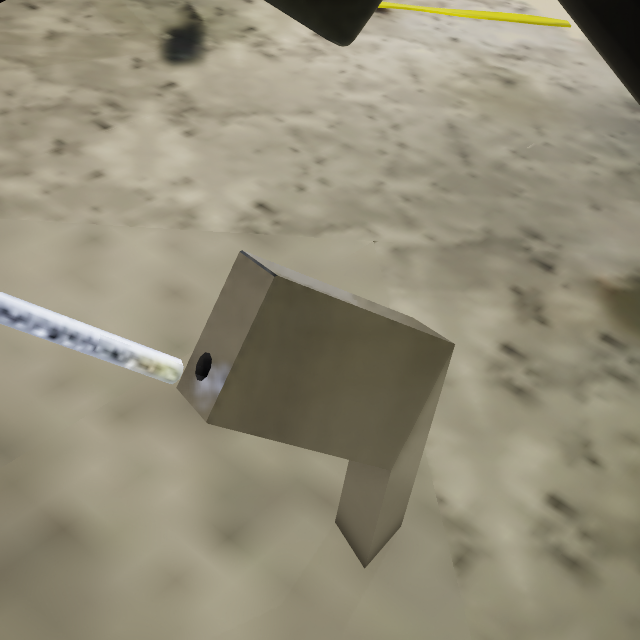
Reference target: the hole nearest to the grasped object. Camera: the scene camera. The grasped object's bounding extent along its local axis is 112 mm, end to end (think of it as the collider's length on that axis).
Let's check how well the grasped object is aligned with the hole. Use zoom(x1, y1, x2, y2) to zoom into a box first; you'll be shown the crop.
zoom(60, 290, 270, 500)
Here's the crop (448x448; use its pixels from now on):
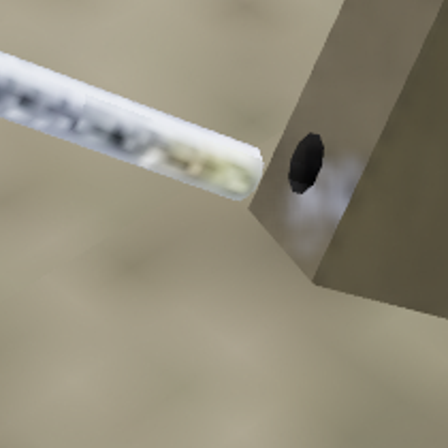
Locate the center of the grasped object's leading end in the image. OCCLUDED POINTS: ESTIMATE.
x=248, y=175
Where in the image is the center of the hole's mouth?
x=306, y=163
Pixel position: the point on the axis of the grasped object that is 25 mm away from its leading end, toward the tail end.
x=48, y=102
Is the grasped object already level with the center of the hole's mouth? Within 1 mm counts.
No
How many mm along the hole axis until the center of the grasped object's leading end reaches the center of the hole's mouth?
4.8 mm
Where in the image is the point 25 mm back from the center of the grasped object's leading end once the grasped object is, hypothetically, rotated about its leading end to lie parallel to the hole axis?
x=41, y=115
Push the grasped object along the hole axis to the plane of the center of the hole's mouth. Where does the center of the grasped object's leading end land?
x=285, y=185
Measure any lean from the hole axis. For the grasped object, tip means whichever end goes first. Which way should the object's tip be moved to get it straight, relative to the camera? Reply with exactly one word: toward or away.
toward
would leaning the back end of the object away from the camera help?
yes
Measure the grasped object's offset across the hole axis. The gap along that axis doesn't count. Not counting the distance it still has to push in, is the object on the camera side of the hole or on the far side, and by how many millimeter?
On the far side, 2.8 mm.
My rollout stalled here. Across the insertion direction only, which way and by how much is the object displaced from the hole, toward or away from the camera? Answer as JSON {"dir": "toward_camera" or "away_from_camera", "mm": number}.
{"dir": "away_from_camera", "mm": 2.8}
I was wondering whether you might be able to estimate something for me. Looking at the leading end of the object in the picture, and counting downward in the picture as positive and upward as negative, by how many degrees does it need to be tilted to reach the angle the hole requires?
-3°
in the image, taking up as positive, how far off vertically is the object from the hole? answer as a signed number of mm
-3.0 mm
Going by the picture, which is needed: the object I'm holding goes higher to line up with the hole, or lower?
higher
